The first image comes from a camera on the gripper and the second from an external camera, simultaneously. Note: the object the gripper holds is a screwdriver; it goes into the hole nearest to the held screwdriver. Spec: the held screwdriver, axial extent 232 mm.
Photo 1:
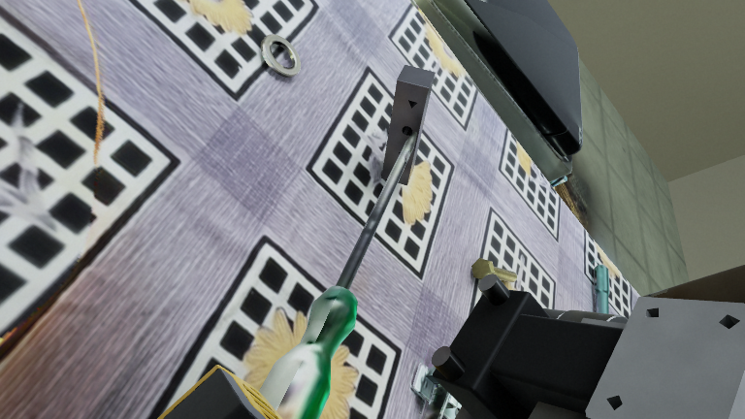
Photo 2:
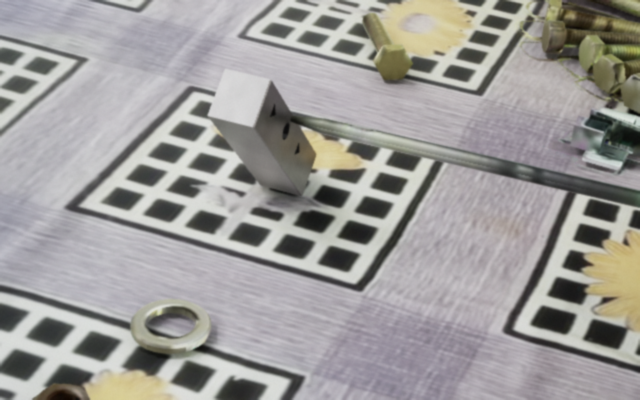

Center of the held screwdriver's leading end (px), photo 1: (415, 133)
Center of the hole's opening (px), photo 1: (407, 130)
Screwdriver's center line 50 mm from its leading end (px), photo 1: (394, 173)
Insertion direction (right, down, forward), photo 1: [0.29, -0.68, 0.67]
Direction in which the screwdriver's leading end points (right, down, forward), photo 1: [0.30, -0.59, 0.75]
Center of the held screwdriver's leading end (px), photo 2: (291, 118)
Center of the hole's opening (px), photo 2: (286, 131)
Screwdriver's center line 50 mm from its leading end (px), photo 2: (404, 145)
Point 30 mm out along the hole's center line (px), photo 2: (355, 148)
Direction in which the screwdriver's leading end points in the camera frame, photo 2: [-0.89, -0.23, 0.40]
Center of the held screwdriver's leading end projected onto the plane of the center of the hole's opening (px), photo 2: (290, 118)
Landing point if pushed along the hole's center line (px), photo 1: (415, 132)

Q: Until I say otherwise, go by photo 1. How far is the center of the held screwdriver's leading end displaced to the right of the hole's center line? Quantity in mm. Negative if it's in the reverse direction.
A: 5

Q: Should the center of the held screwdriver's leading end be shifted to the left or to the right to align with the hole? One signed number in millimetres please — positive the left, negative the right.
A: 5

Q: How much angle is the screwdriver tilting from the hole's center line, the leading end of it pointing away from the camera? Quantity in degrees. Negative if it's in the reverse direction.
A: 6.1

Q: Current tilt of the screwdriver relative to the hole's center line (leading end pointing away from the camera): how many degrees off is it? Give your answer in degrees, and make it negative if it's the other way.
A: 6.1

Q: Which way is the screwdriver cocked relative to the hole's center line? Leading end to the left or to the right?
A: Right

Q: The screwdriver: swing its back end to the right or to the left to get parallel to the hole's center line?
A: Right

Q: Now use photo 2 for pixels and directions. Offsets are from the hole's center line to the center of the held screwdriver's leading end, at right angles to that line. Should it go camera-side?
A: Yes.

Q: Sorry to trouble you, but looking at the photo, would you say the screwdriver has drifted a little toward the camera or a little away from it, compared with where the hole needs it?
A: away
